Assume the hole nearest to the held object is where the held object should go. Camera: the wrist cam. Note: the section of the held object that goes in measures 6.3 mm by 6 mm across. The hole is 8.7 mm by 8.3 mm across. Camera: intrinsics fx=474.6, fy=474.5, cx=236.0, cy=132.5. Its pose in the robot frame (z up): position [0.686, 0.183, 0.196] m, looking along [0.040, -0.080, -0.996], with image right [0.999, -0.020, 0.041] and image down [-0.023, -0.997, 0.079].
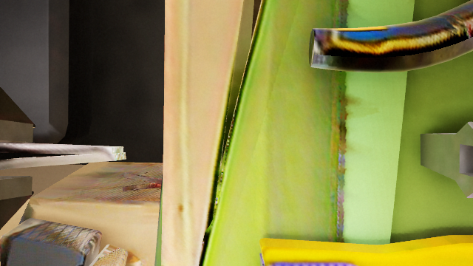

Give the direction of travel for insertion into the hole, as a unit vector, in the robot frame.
[1.00, 0.00, 0.00]
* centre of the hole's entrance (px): (466, 160)
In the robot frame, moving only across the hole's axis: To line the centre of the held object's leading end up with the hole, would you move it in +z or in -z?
+z
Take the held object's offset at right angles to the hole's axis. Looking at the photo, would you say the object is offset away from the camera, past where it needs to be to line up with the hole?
Yes
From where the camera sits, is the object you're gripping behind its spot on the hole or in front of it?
Behind
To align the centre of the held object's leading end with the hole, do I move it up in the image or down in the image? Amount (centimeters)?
down, 0.4 cm
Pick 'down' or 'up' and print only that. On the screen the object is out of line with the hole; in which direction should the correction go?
down
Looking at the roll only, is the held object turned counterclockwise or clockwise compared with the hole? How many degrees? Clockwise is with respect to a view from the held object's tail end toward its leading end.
counterclockwise, 3.1 deg
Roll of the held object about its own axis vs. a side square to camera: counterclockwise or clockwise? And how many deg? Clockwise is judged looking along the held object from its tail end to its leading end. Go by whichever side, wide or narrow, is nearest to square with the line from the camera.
clockwise, 2.6 deg
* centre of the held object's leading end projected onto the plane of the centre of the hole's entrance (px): (455, 145)
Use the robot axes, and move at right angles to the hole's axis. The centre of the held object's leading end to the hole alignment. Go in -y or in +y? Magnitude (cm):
-y, 0.4 cm
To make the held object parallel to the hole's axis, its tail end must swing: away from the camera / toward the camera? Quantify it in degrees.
toward, 20.4 deg
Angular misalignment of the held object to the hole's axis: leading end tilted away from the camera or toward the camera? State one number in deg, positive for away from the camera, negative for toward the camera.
-20.4
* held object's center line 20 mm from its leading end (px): (62, 155)
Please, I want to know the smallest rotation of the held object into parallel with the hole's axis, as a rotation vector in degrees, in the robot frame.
[0, 20, -3]
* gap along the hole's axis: 10.0 cm
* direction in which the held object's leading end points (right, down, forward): [0.95, -0.04, -0.31]
